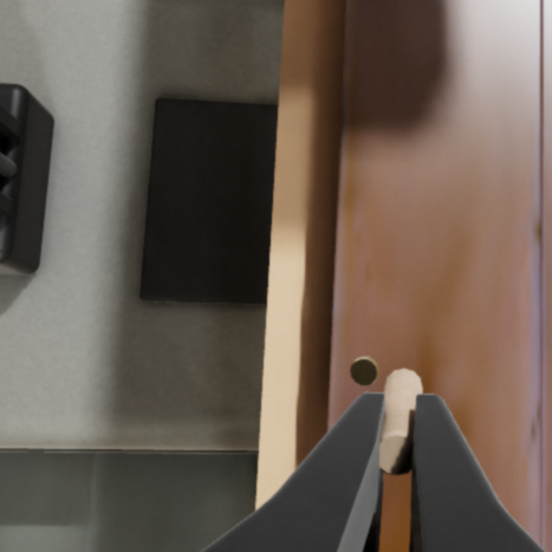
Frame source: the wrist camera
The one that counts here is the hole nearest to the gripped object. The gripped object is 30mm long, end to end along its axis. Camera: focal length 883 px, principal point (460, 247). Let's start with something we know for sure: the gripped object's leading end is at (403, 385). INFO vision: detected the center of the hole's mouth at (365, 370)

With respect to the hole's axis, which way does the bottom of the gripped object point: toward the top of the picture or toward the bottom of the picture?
up

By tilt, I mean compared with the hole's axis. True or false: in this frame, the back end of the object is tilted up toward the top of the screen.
False

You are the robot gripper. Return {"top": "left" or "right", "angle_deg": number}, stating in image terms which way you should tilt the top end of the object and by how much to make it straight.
{"top": "right", "angle_deg": 5}

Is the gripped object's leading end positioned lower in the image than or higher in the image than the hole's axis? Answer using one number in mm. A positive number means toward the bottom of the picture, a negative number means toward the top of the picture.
3.4

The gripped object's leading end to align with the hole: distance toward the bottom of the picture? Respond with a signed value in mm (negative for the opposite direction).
-3.4
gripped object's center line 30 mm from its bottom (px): (396, 455)
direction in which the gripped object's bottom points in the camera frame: [-0.04, -0.11, 0.99]

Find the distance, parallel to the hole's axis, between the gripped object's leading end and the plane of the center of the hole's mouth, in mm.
Hard to tell when looking along the axis: probably 21 to 39 mm. A look from the side would help.
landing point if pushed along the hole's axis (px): (391, 389)
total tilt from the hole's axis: 17°
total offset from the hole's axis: 5.9 mm
